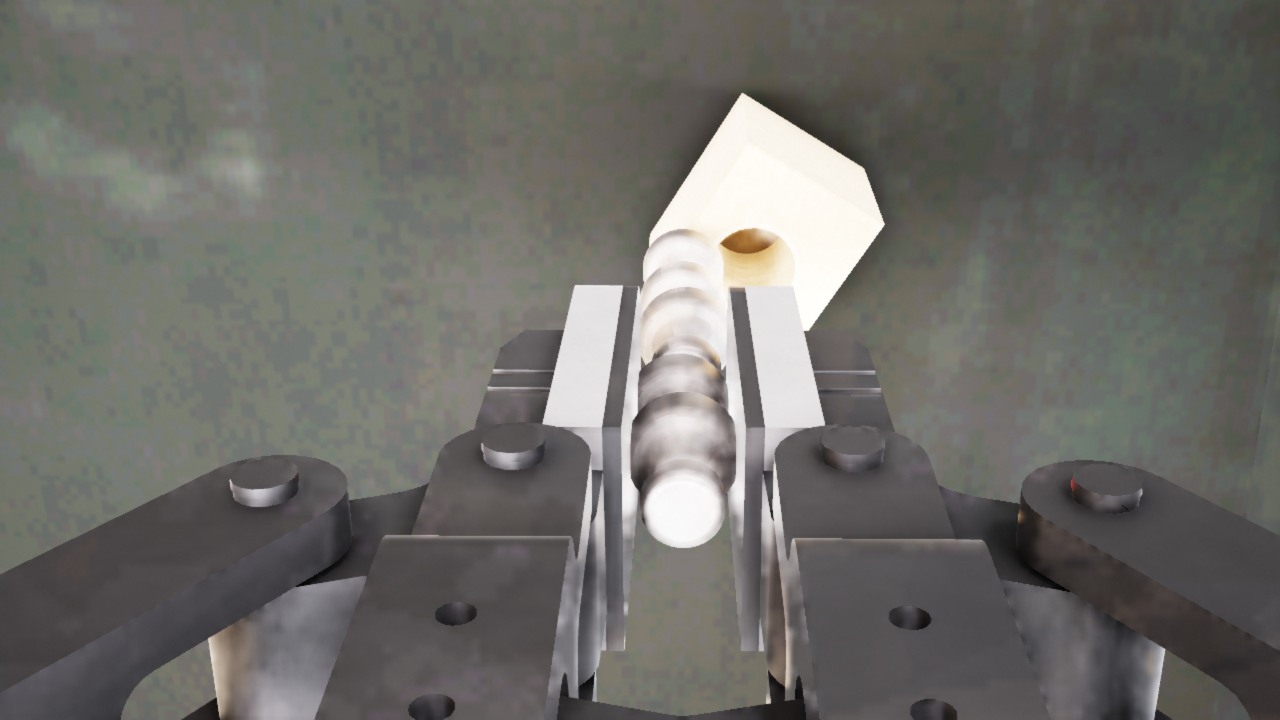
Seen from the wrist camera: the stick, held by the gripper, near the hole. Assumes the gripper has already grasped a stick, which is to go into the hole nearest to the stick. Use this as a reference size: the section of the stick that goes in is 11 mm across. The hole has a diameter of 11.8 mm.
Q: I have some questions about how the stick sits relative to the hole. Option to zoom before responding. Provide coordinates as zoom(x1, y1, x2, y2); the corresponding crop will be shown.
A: zoom(510, 130, 930, 550)
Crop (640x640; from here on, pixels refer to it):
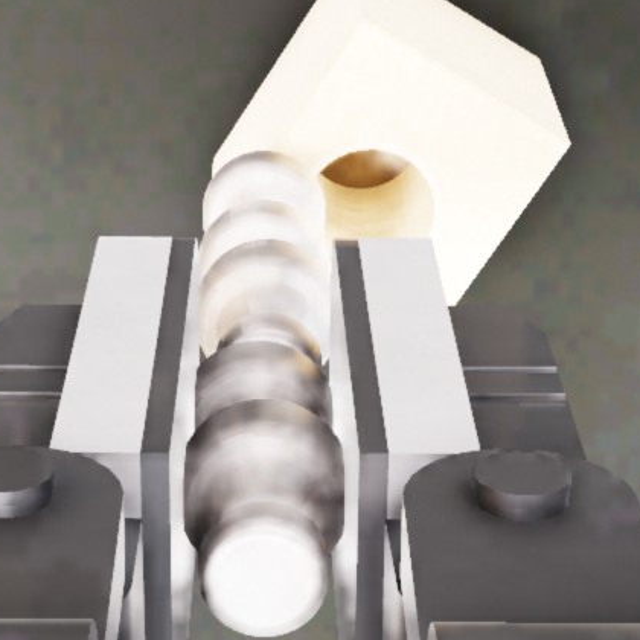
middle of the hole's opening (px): [369, 211]
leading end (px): [263, 208]
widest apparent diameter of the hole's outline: 131 px
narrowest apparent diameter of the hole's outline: 122 px
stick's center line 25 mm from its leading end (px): [263, 294]
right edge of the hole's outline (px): [435, 208]
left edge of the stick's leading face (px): [202, 210]
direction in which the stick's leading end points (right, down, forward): [0.03, -0.33, 0.94]
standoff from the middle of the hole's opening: 0.4 mm
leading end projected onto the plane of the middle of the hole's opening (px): [263, 206]

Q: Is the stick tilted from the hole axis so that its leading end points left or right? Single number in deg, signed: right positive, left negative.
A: -1

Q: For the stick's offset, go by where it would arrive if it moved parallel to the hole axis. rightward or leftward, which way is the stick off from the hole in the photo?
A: leftward

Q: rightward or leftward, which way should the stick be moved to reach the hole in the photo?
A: rightward

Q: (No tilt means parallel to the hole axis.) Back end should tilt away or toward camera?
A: away

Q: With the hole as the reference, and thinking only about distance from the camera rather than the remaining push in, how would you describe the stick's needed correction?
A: Further from the camera
